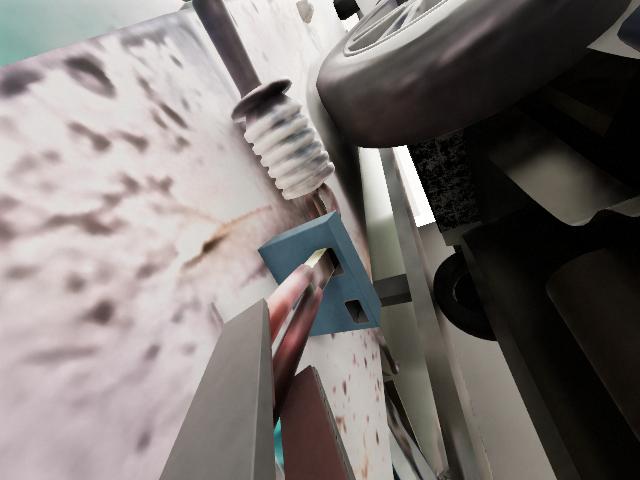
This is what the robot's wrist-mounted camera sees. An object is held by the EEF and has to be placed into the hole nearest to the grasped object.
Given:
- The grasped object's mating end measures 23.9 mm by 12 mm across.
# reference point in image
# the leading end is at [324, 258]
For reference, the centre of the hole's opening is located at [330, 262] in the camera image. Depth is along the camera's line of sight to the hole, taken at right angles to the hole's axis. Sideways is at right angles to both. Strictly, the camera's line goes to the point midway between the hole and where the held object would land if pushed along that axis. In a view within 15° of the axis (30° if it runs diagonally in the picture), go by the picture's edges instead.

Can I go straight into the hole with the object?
No. Swing the object's tail end 2° to the left and 3° further from the camera, pivoting on its leading end. Roll it 4° anticlockwise, as seen from its tail end. Move the object 6 mm to the right. Then slide it straight in.
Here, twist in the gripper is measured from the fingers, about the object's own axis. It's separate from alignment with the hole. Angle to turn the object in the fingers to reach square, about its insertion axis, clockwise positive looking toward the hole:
-7°
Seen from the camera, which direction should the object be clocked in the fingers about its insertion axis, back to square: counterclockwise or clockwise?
counterclockwise
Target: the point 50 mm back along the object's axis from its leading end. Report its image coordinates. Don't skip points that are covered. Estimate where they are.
[307, 290]
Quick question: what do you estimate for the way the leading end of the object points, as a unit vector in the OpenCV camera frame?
[0.26, -0.37, 0.89]
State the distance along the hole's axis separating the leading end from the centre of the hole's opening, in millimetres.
1 mm
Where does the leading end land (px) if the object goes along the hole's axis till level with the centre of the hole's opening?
[325, 258]
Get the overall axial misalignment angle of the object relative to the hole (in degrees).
4°
